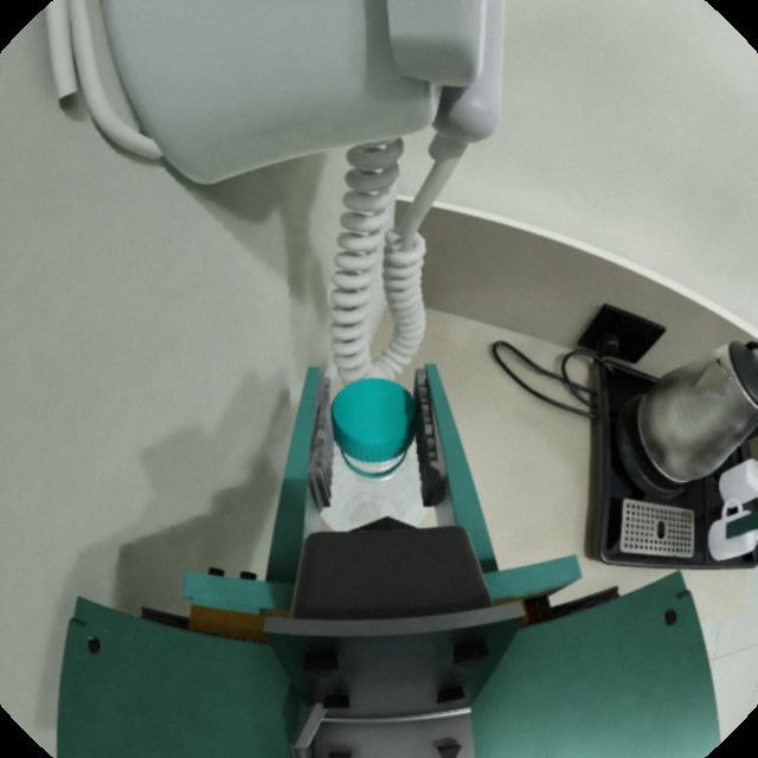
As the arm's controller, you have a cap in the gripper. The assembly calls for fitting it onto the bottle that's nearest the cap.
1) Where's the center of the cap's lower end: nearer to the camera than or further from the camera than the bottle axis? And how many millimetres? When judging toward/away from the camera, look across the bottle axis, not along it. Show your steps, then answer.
Leading end at [374, 427], bottle at [374, 433]
Gap along the axis ≈ 10.2 mm
Pushed straight on, it lands at [373, 437]
Its miss has a component of 4.1 px nearer to the camera
Scale that way ≈ 2.26 px/mm
Offset = 4.1 / 2.26 = 1.8 mm
=> Nearer, 1.8 mm

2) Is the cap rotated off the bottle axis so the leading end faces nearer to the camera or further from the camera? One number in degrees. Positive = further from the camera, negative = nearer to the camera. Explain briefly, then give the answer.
If it were straight, the cap would be seen about 24° from end-on
It's seen about 38° from end-on
Its tail end leans 38 - 24 = 14° further from the camera, so its leading end points nearer to the camera
=> -14

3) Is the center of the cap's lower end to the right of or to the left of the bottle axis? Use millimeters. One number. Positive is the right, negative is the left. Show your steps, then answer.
Leading end at [374, 427], bottle at [374, 433]
Gap along the axis ≈ 10.2 mm
Pushed straight on, it lands at [373, 437]
Its miss has a component of 0.3 px to the left
Scale that way ≈ 2.46 px/mm
Offset = 0.3 / 2.46 = 0.1 mm
=> -0.1
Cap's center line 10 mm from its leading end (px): [374, 410]
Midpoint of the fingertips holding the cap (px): [372, 390]
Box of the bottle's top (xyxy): [340, 403, 408, 466]
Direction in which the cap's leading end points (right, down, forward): [-0.01, 0.72, 0.70]
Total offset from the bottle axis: 1.8 mm
